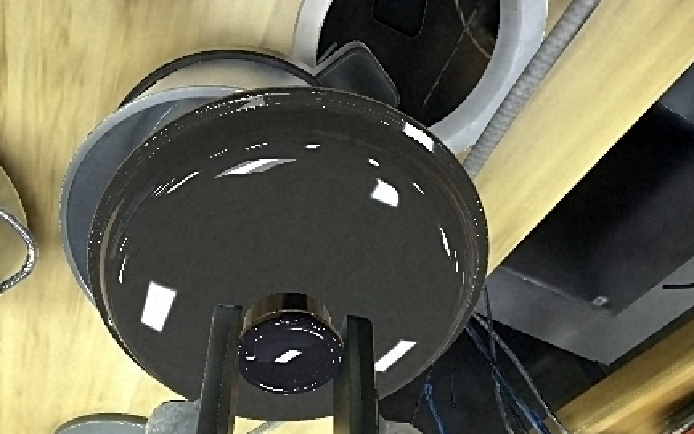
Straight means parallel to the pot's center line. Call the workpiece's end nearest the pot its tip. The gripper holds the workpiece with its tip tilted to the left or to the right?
The tip is tilted to the left.
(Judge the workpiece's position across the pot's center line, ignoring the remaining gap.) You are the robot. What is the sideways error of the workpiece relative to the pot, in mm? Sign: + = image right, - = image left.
+22.6 mm
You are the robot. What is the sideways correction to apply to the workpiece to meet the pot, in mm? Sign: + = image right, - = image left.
-22.6 mm
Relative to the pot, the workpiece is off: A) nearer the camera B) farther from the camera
A
